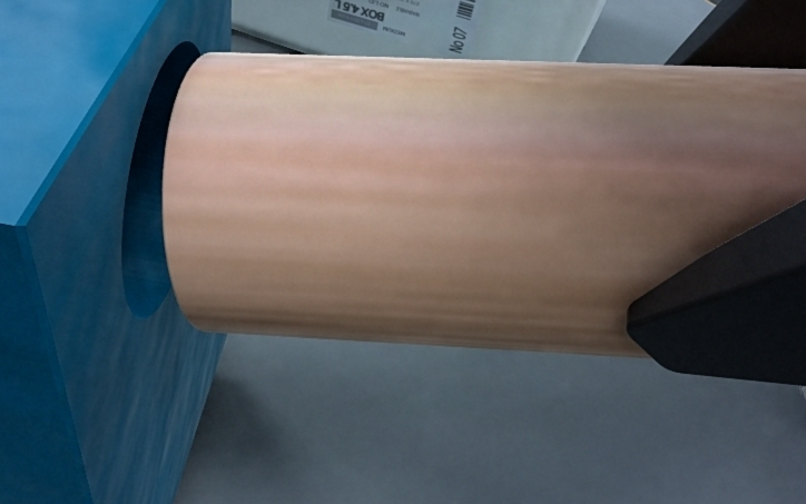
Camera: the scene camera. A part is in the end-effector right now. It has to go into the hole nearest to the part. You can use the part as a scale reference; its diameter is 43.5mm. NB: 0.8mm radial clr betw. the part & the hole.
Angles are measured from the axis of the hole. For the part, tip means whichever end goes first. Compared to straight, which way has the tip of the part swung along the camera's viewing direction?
Away from the camera
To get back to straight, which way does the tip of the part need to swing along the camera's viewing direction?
Toward the camera
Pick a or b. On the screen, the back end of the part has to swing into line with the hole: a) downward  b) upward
a
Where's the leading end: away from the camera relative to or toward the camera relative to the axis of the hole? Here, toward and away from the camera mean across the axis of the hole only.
toward
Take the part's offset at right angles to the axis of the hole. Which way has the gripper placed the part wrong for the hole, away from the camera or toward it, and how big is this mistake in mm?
Toward the camera, 3.6 mm.
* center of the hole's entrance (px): (170, 182)
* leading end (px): (213, 194)
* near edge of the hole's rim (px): (128, 174)
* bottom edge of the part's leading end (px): (208, 330)
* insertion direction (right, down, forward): [-0.98, -0.18, -0.05]
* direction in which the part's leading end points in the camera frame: [-0.99, -0.05, 0.09]
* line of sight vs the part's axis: 72°
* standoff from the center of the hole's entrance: 7.9 mm
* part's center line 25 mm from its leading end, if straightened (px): (369, 223)
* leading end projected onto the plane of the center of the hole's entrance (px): (164, 184)
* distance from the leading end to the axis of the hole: 3.7 mm
